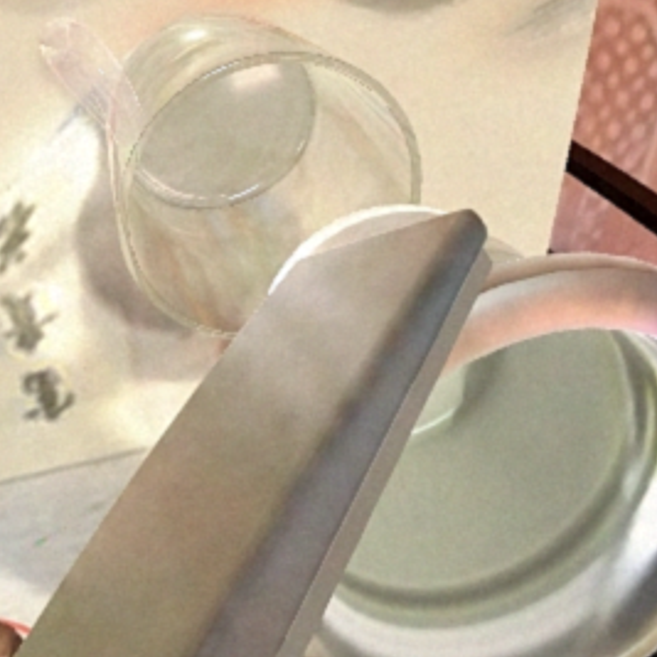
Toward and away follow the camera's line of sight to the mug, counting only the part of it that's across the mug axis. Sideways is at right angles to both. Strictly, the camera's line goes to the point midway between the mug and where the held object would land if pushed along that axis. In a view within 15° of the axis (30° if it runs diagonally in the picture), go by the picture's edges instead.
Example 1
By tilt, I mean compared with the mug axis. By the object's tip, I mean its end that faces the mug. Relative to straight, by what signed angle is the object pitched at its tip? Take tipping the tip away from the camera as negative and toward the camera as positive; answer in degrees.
-14°
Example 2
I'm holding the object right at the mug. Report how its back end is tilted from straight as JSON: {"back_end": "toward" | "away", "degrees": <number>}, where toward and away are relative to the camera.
{"back_end": "toward", "degrees": 14}
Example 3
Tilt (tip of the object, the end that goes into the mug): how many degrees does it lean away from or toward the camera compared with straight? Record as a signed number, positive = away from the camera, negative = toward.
14°
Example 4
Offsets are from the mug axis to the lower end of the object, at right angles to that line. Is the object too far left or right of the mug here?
right
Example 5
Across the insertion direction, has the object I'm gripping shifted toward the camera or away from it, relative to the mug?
It has shifted away from the camera.
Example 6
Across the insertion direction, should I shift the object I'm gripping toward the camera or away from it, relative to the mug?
I should shift it toward the camera.
